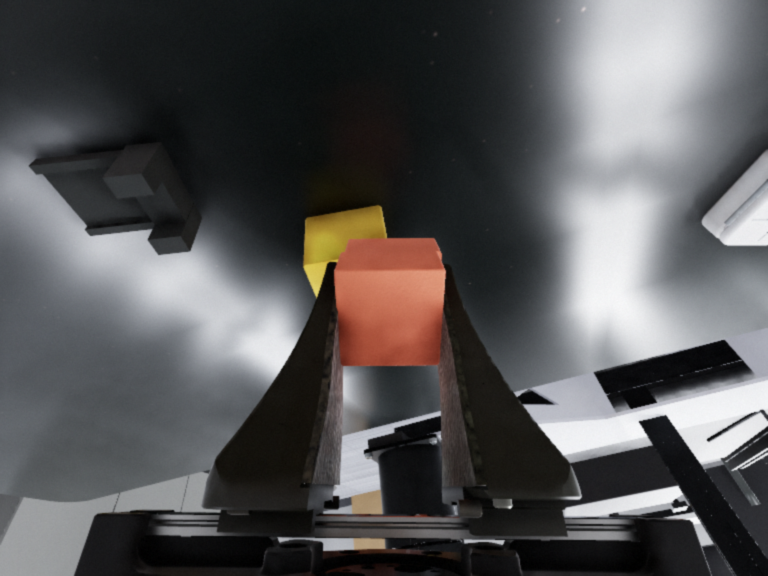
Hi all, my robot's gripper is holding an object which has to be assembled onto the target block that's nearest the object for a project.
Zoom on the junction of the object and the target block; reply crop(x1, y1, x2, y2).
crop(240, 120, 510, 390)
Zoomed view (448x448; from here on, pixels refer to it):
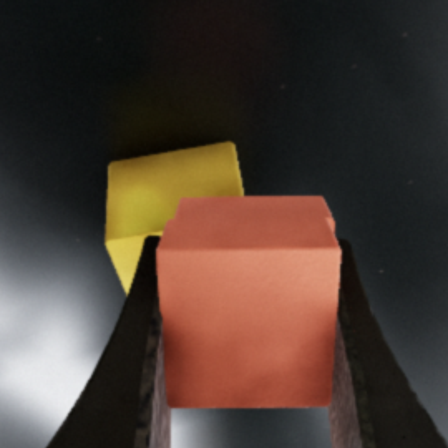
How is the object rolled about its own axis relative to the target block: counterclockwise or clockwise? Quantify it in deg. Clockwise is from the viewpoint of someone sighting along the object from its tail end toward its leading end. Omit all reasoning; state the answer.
clockwise, 8°
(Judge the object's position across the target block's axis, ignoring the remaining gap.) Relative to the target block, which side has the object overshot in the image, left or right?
Right
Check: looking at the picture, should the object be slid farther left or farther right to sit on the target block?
Farther left
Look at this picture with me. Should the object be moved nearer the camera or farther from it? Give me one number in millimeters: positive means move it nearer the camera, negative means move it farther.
-10.4 mm
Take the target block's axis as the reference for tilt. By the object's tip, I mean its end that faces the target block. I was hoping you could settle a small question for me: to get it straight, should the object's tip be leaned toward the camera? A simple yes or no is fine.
Yes
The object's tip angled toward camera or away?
away
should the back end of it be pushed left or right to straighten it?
right
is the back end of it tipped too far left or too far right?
left
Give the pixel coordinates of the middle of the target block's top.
(188, 274)
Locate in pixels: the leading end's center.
(251, 265)
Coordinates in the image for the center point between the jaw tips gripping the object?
(250, 261)
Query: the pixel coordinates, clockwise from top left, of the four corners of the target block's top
(102, 240), (248, 215), (262, 303), (138, 324)
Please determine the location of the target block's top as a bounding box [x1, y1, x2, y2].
[102, 215, 262, 324]
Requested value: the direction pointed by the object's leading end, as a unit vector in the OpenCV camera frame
[0.00, -0.41, 0.91]
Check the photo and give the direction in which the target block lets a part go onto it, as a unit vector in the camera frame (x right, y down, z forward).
[-0.12, -0.75, 0.66]
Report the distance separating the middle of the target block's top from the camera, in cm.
15.5 cm
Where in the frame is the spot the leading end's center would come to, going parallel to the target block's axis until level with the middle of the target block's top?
(247, 239)
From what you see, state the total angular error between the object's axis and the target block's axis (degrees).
25°
